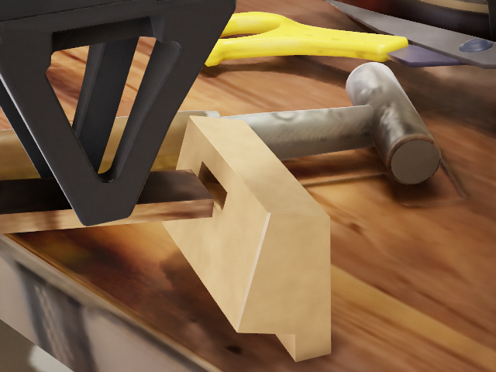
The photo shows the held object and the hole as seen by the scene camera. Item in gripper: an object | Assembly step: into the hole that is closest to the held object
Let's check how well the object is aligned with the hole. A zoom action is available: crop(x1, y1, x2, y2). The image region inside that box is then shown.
crop(10, 50, 310, 350)
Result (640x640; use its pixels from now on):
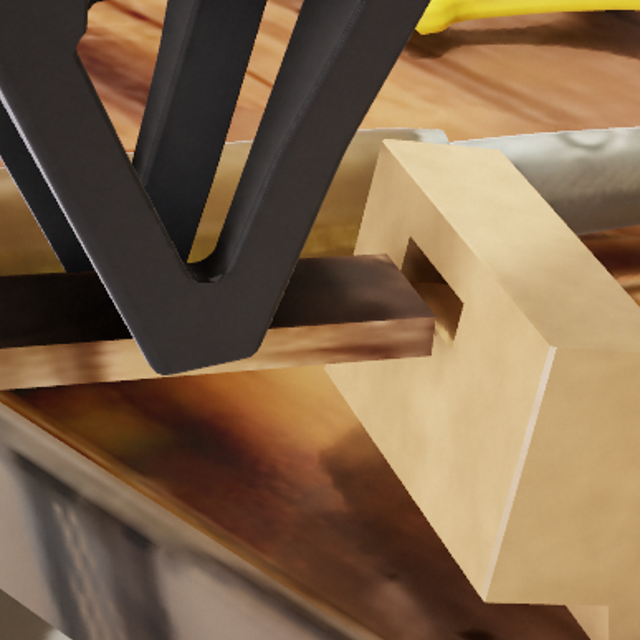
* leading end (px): (410, 303)
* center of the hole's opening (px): (430, 291)
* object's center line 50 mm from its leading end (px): (62, 326)
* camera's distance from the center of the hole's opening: 45.6 cm
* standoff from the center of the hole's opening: 3.3 mm
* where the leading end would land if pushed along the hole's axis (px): (432, 305)
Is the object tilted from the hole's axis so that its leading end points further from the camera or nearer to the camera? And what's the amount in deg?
nearer, 2 degrees
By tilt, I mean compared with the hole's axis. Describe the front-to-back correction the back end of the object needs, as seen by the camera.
Leaning toward the camera
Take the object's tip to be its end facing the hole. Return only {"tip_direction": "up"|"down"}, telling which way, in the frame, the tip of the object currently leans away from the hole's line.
{"tip_direction": "up"}
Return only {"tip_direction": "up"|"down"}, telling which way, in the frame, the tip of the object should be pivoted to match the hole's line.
{"tip_direction": "down"}
